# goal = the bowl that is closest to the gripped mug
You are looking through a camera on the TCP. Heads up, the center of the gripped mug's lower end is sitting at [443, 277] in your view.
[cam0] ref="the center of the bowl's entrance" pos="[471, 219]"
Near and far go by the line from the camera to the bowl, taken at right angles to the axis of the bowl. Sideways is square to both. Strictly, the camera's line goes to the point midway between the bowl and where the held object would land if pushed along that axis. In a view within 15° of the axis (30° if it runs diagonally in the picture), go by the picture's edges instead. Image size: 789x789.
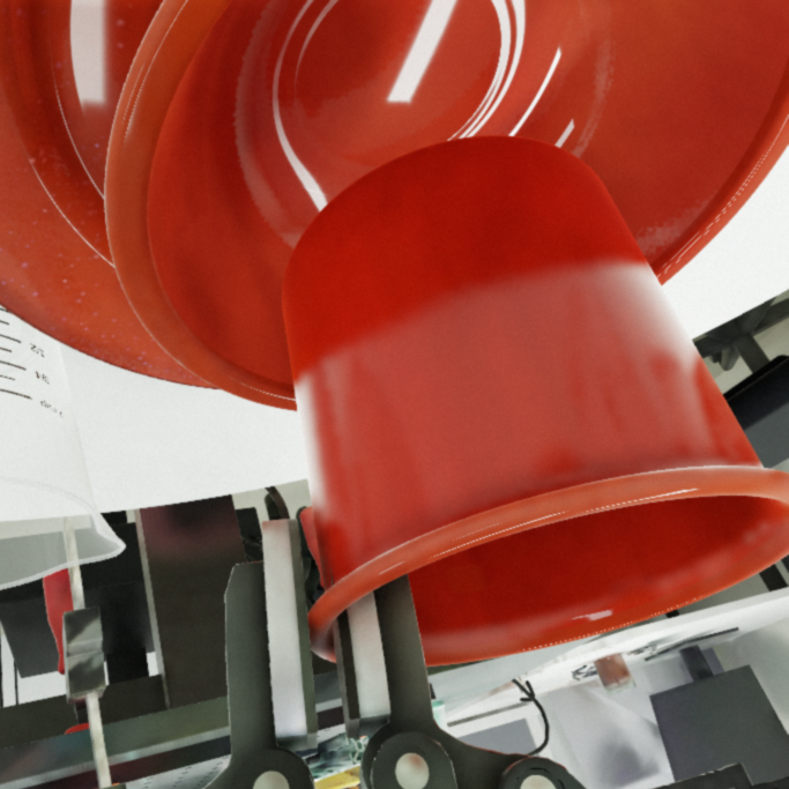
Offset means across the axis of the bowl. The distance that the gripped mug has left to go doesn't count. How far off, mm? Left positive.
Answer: 12 mm

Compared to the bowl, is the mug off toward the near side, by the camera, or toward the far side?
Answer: Toward the far side, 5 mm.

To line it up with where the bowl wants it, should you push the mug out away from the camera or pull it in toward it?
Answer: Pull in

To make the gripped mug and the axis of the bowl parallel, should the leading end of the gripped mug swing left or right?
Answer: Left

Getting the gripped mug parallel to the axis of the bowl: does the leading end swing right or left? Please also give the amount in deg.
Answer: Left, 5°

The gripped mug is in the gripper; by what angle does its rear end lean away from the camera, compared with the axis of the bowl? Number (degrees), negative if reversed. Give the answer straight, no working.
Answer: -4

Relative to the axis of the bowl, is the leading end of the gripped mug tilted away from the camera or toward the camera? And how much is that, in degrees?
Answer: Away, 4°

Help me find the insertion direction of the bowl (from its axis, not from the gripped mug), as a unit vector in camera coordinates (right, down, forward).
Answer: [-0.27, -0.85, 0.46]

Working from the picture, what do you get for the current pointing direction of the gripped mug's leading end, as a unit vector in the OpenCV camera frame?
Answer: [-0.17, -0.85, 0.49]

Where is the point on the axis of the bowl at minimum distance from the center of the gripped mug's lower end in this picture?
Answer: [482, 240]

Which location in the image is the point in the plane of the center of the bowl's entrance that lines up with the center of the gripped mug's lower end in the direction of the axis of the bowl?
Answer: [434, 256]
